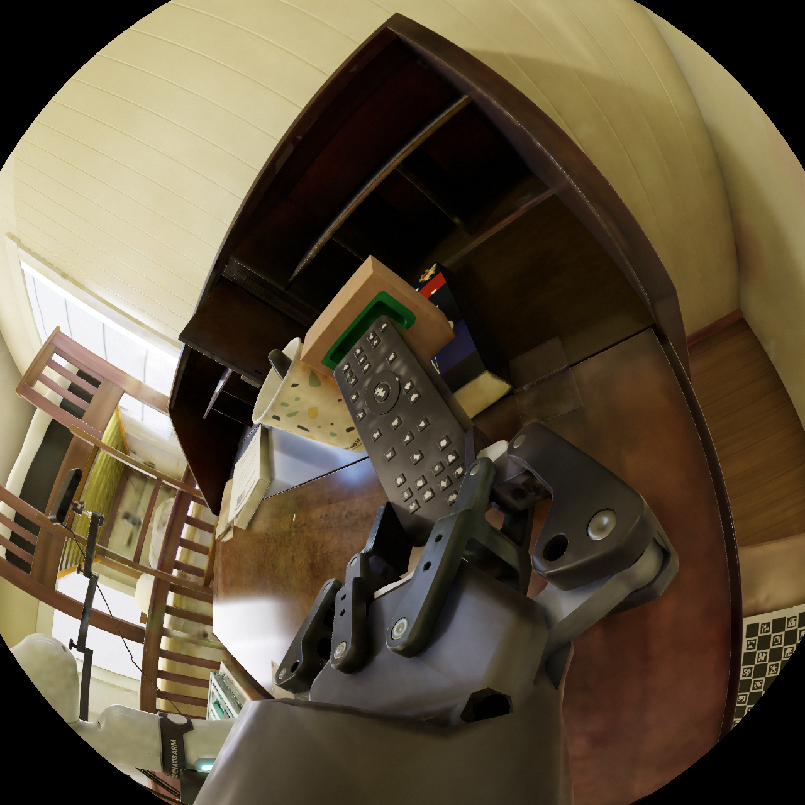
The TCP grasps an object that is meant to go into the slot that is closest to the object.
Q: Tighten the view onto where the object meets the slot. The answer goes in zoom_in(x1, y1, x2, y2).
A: zoom_in(220, 210, 560, 550)
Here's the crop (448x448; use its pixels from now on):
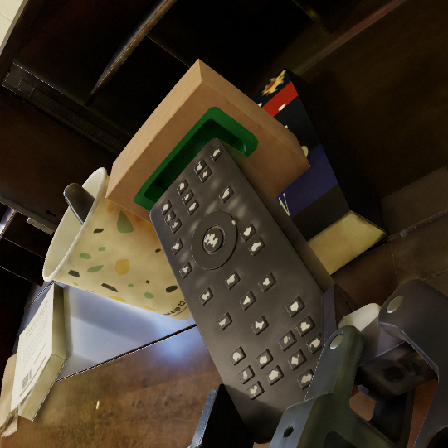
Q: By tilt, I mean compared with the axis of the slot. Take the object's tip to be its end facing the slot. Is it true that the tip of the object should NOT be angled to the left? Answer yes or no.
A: yes
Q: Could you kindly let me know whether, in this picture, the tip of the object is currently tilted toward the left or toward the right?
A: The tip is tilted toward the left.
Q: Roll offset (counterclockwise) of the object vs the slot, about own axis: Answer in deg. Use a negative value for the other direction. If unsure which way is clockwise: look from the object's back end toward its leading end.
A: -2
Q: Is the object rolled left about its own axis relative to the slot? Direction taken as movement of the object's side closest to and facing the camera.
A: no
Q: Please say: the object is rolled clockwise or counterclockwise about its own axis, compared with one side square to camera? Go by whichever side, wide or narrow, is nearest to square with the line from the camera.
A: counterclockwise
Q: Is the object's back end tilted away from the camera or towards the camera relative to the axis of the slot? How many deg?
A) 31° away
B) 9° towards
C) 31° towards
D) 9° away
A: D
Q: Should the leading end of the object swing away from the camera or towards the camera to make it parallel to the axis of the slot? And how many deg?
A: away, 9°
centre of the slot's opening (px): [194, 171]
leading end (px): [194, 181]
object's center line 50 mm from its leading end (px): [232, 249]
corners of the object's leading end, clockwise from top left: [212, 136], [241, 153], [179, 221], [148, 209]
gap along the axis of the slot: 10.5 mm
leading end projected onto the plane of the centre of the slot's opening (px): [193, 171]
